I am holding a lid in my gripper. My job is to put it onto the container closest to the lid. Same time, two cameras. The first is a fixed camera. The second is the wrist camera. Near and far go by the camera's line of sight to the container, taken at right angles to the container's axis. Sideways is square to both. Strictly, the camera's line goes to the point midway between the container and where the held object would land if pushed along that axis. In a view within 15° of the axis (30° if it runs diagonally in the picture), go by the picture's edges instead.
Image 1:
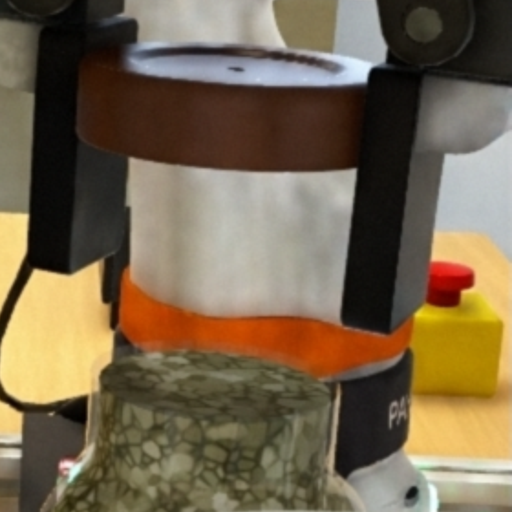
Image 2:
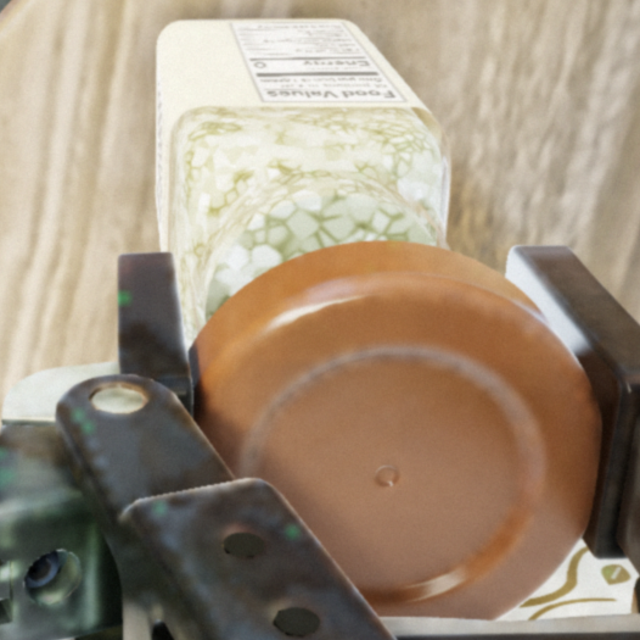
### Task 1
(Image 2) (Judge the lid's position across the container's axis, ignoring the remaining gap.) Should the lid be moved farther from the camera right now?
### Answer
Yes
